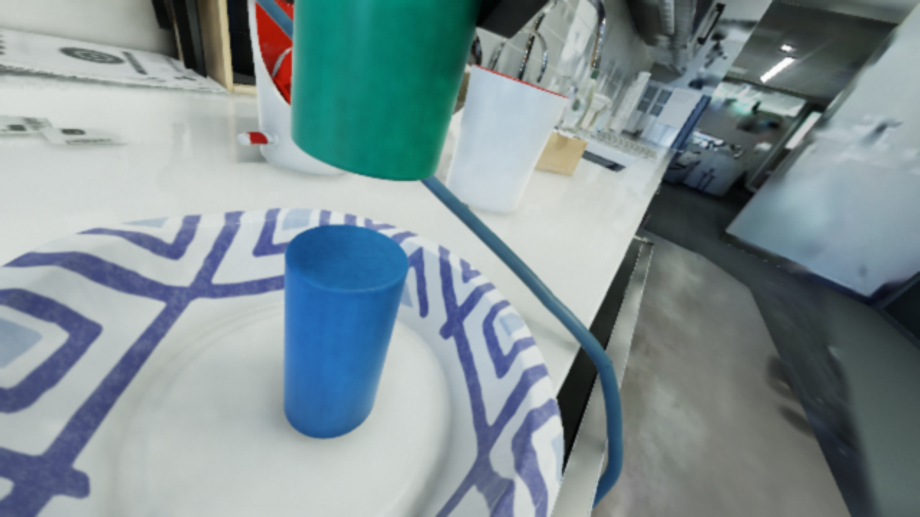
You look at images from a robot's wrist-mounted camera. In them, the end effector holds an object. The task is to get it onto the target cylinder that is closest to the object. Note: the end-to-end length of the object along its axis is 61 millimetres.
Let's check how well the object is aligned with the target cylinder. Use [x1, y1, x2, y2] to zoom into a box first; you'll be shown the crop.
[90, 0, 510, 420]
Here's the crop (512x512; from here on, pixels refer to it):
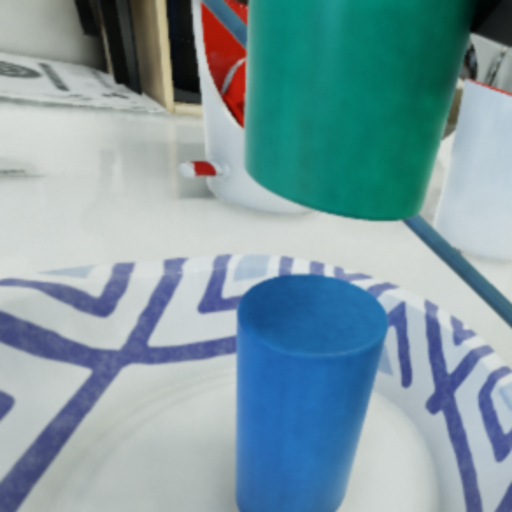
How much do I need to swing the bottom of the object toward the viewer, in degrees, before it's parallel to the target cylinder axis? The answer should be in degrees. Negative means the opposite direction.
0
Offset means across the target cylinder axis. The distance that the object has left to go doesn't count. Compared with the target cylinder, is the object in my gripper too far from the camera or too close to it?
It's too close to the camera.
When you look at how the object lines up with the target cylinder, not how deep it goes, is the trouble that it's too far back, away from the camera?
No
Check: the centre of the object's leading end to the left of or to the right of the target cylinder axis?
right
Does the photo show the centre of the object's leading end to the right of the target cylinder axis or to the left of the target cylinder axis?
right
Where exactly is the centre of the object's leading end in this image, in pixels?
(339, 187)
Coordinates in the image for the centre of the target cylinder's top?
(318, 307)
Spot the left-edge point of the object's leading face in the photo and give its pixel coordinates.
(244, 164)
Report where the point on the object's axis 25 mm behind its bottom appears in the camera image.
(368, 4)
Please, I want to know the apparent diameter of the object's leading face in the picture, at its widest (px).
184 px
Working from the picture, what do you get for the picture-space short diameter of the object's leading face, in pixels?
53 px
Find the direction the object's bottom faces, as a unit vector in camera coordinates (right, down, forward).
[-0.30, 0.82, 0.50]
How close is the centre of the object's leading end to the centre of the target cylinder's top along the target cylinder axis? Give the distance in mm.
26.0 mm
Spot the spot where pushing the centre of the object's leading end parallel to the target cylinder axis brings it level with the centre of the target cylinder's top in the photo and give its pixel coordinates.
(320, 315)
